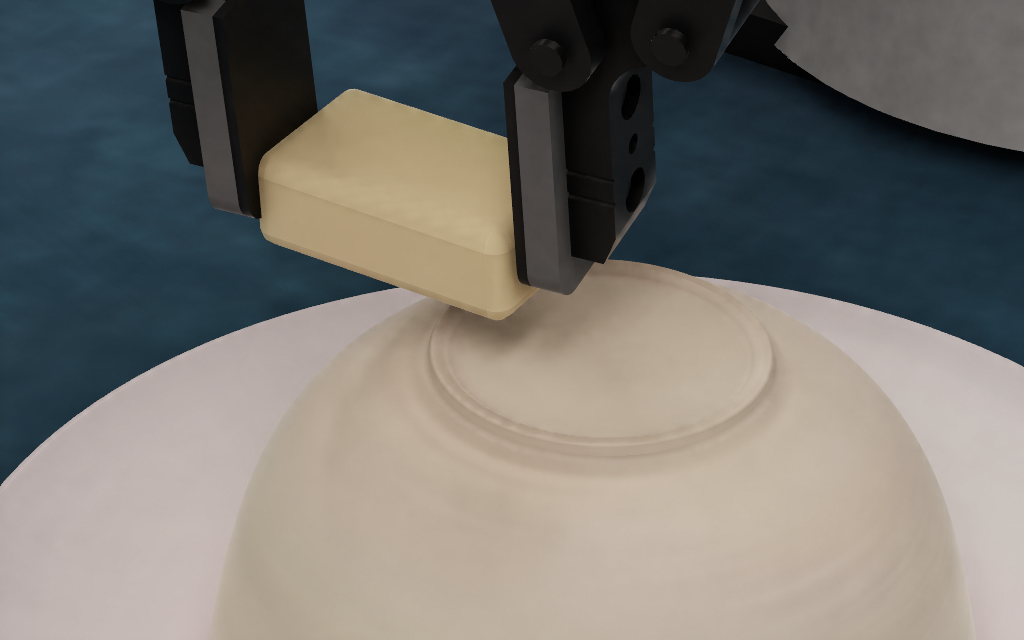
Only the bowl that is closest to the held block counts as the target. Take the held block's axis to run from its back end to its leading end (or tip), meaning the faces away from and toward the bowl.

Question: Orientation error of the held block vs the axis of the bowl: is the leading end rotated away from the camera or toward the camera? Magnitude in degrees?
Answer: away, 3.7°

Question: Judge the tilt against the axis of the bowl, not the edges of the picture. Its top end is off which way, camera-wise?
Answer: Toward the camera.
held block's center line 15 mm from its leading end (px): (421,159)
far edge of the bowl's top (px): (597,260)
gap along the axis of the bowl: 9 mm

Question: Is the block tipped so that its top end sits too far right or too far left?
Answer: left
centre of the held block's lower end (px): (425,245)
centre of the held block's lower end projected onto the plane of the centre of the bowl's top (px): (425,296)
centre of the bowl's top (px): (599,353)
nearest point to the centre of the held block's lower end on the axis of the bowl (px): (601,302)

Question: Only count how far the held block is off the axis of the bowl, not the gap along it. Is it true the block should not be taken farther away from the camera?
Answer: Yes

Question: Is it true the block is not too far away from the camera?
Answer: No

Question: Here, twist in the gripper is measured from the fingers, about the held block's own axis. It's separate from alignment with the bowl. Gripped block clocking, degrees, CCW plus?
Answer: -6.9°

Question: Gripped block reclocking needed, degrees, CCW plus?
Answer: +6.9°

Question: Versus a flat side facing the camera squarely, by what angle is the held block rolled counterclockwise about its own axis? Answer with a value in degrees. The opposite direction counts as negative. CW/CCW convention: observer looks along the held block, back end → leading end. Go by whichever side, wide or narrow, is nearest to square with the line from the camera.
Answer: -34.9
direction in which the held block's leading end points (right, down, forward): [0.03, 0.81, 0.59]
